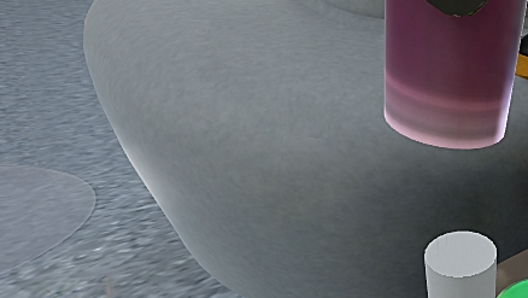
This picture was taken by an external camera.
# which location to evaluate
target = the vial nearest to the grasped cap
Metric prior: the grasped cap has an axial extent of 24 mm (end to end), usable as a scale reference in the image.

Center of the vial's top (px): [461, 252]
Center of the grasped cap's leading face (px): [447, 121]
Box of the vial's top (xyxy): [424, 231, 496, 277]
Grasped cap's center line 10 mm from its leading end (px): [453, 54]
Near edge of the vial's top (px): [462, 277]
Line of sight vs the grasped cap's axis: 64.7 deg
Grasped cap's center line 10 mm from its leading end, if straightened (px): [444, 53]
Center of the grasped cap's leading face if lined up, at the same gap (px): [458, 124]
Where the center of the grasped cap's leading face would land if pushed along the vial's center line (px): [453, 250]
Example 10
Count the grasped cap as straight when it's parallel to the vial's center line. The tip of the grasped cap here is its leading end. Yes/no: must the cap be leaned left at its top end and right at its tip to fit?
yes
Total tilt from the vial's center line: 6.8 deg
